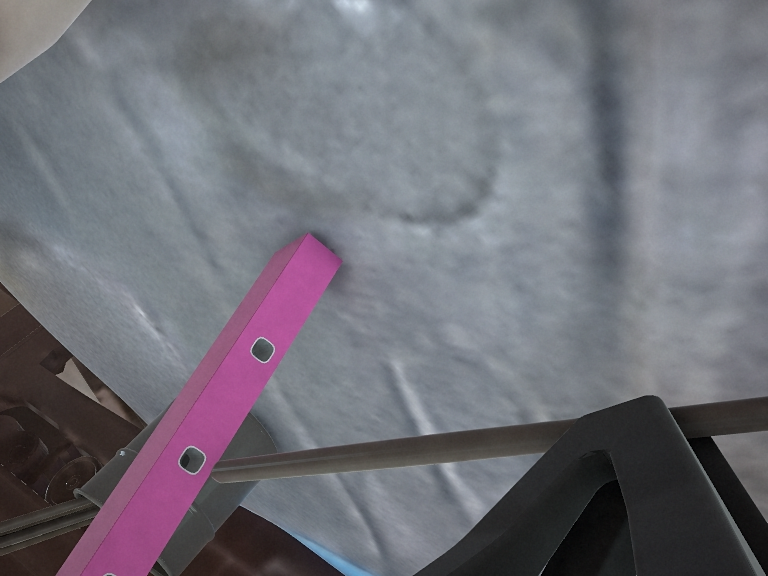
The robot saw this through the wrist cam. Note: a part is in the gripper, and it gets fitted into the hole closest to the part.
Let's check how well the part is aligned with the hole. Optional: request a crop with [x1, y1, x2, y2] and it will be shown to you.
[150, 390, 290, 530]
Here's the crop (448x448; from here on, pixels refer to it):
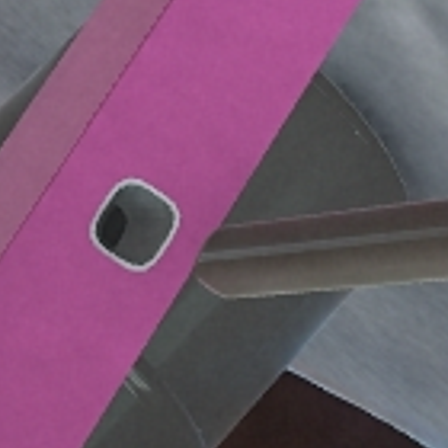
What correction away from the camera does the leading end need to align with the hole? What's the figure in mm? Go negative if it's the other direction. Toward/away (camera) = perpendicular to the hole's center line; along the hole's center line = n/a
2.4
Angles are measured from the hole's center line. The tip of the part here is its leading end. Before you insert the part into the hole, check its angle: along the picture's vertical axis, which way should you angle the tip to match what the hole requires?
Up
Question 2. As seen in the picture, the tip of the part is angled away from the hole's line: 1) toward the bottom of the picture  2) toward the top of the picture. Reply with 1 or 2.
1
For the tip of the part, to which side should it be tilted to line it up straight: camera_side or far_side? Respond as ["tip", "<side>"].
["tip", "far_side"]
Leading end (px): (221, 262)
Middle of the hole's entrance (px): (135, 224)
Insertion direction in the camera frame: [-0.51, 0.20, 0.84]
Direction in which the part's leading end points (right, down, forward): [-0.63, 0.22, 0.75]
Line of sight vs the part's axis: 28°
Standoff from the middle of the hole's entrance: 33.6 mm
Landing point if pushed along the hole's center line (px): (112, 265)
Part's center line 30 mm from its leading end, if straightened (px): (344, 259)
